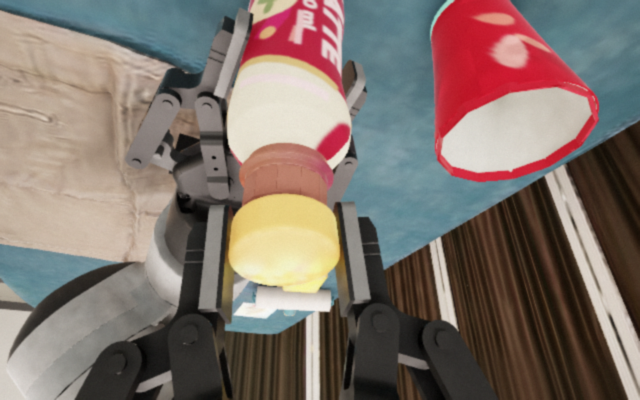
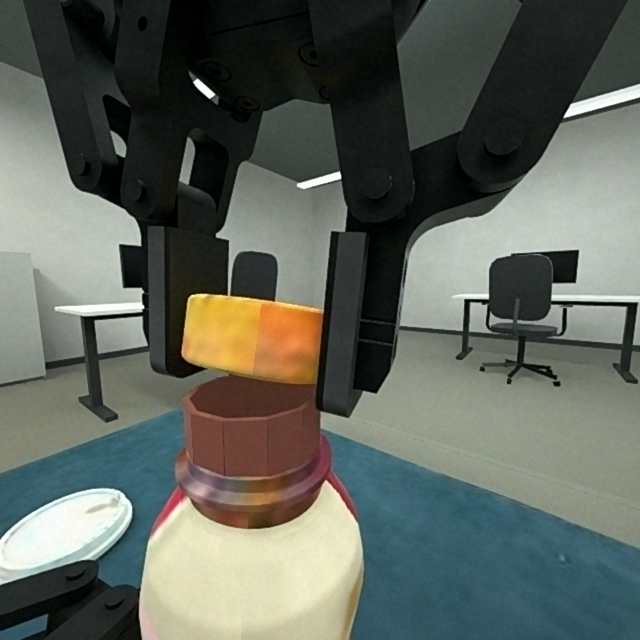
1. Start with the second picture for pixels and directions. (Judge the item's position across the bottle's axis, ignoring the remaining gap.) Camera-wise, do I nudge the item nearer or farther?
nearer
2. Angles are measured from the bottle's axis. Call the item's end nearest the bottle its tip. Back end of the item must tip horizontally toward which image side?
Left
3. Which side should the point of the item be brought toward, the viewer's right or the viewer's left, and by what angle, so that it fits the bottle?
The viewer's right, 9.1°
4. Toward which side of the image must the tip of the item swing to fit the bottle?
Right
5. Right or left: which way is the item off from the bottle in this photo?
It's off to the right.
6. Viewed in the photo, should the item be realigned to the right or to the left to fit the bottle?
Left
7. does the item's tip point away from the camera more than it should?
no
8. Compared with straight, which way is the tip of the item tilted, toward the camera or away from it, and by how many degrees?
Toward the camera, 5.4°
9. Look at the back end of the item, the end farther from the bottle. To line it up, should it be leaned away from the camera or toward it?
Toward it
